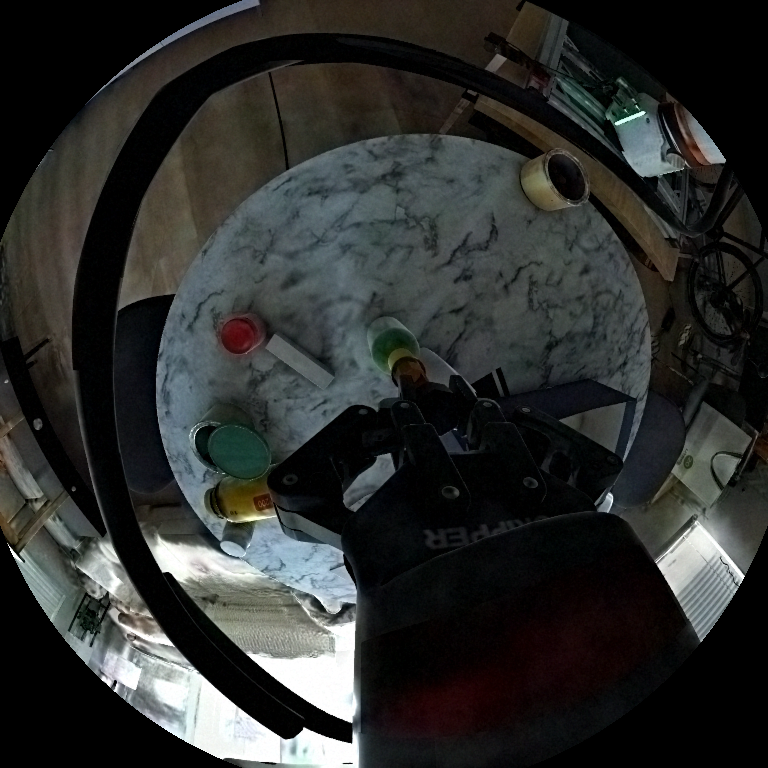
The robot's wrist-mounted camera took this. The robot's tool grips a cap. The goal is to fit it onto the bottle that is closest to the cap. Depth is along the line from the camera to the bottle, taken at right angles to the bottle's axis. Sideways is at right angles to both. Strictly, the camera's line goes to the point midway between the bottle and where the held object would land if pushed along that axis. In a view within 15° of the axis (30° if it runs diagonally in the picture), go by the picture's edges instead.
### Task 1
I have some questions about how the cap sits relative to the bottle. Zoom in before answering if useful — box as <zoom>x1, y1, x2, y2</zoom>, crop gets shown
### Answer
<zoom>350, 340, 460, 450</zoom>
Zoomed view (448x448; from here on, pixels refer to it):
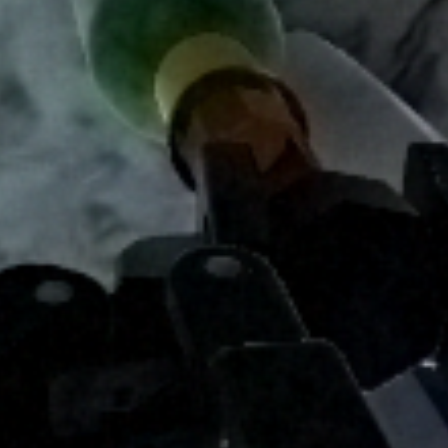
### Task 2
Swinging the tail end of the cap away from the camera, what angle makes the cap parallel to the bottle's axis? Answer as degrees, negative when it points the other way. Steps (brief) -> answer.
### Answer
Leading end at (327, 254)
20 mm back along its center line: (357, 301)
If it were straight, that would be at (366, 318)
The difference has a component of 18.5 px toward the camera
At about 6.5 px/mm, that's 18.5 / 6.5 = 2.8 mm
Its tail end leans asin(2.8 / 20) = 8° that way, so its leading end points away from the camera
So: 8
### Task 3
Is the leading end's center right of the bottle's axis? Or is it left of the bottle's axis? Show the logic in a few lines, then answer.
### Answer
Leading end at (327, 254), bottle at (259, 175)
Gap along the axis ≈ 36.2 mm
Pushed straight on, it lands at (273, 166)
Its miss has a component of 16.6 px right
Scale that way ≈ 5.76 px/mm
Offset = 16.6 / 5.76 = 2.9 mm
So: right
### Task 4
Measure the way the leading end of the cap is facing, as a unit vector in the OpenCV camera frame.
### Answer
[-0.04, -0.24, 0.97]
